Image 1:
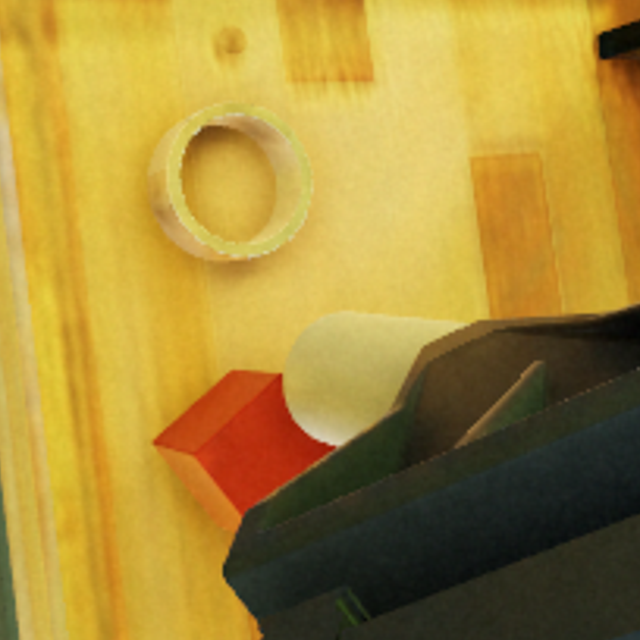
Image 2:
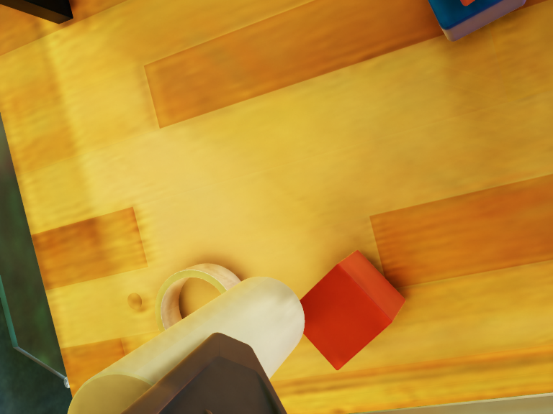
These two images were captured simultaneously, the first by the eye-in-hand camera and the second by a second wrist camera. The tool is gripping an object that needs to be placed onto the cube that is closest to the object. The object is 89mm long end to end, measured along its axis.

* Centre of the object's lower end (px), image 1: [341, 376]
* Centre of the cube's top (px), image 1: [275, 458]
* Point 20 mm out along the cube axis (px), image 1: [315, 467]
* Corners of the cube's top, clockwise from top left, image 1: [192, 454], [283, 370], [350, 462], [267, 549]
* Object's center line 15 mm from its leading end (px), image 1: [374, 383]
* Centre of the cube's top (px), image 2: [337, 318]
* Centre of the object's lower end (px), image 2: [264, 317]
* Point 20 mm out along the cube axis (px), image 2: [320, 334]
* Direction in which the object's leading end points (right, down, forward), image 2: [0.29, -0.11, 0.95]
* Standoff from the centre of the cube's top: 20.6 mm
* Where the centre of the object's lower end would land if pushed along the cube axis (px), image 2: [285, 302]
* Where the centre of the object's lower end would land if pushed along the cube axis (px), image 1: [299, 374]
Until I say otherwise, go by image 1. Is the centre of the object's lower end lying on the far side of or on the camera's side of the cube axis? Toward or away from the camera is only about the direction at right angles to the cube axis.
Far side
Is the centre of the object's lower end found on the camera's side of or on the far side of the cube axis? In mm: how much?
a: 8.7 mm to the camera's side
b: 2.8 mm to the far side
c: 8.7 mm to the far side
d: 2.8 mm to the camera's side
b
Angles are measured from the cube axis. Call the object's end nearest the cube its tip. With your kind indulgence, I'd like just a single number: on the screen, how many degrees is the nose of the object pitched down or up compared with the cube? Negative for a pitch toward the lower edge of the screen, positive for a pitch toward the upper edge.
+4°
